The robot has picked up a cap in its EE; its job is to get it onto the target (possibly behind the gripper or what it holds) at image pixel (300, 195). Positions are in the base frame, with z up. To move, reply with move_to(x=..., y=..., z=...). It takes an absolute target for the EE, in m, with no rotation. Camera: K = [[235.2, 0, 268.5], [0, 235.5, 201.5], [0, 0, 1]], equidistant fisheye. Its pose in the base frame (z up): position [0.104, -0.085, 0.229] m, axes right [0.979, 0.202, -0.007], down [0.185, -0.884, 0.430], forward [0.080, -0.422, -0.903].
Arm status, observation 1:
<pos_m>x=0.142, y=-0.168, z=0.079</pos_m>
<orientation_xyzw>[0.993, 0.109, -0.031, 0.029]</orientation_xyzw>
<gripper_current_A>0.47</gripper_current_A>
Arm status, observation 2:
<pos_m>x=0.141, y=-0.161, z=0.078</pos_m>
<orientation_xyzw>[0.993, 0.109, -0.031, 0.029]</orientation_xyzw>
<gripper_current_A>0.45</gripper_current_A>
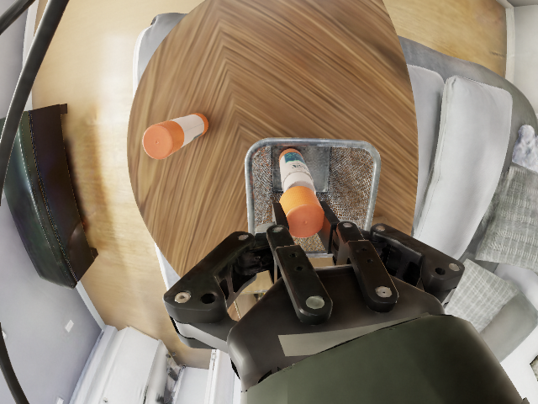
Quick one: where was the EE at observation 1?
x=0.142, y=-0.168, z=0.079
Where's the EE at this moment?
x=0.141, y=-0.161, z=0.078
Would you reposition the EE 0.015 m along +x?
move_to(x=0.156, y=-0.161, z=0.078)
